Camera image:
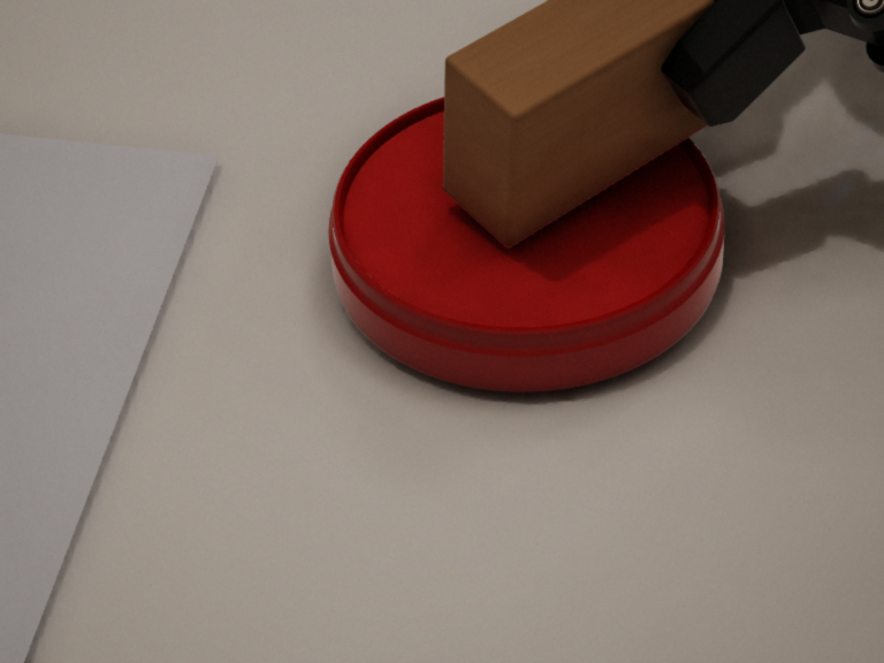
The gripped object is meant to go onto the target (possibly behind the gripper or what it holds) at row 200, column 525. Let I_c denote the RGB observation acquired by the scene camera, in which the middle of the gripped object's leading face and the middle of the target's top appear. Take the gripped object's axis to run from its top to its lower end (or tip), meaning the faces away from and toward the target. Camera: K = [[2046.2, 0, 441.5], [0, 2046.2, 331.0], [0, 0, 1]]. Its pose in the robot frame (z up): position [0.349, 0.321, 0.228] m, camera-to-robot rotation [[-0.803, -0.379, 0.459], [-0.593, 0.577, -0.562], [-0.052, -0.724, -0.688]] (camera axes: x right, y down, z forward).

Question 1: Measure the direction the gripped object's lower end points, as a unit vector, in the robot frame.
[0.13, -0.07, -0.99]
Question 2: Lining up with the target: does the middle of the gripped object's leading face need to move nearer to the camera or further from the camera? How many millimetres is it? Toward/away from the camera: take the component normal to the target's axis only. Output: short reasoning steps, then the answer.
Lower end at x=578, y=157, target at x=525, y=200
Gap along the axis ≈ 3.1 mm
Pushed straight on, it lands at x=578, y=171
Its miss has a component of 27.8 px further from the camera
Scale that way ≈ 3.88 px/mm
Offset = 27.8 / 3.88 = 7.2 mm
Answer: 7.2 mm nearer
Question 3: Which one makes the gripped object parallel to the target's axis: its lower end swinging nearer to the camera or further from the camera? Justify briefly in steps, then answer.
If it were straight, the gripped object would be seen about 51° from end-on
It's seen about 44° from end-on
Its top leans 51 - 44 = 7° nearer to the camera, so its lower end points further from the camera
Answer: Nearer
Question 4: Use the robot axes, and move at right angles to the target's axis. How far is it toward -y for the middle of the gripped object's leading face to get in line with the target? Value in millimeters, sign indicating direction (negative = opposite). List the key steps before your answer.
Move to the right ≈ -8.8 mm, along [-0.82, -0.57, 0.00]
Move further from the camera ≈ -7.2 mm, along [0.57, -0.82, 0.00]
y: -8.8 × -0.57 + -7.2 × -0.82 = 10.9 mm
Answer: -10.9
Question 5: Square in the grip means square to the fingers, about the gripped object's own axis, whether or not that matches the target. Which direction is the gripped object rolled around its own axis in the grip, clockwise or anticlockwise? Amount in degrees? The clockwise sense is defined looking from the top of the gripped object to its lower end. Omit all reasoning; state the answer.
1° anticlockwise
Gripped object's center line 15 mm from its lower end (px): x=584, y=91
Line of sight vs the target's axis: 50°
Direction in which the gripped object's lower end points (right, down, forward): [-0.01, 0.63, 0.78]
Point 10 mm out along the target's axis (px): x=523, y=152
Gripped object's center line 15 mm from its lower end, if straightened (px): x=577, y=83
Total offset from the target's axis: 11.3 mm
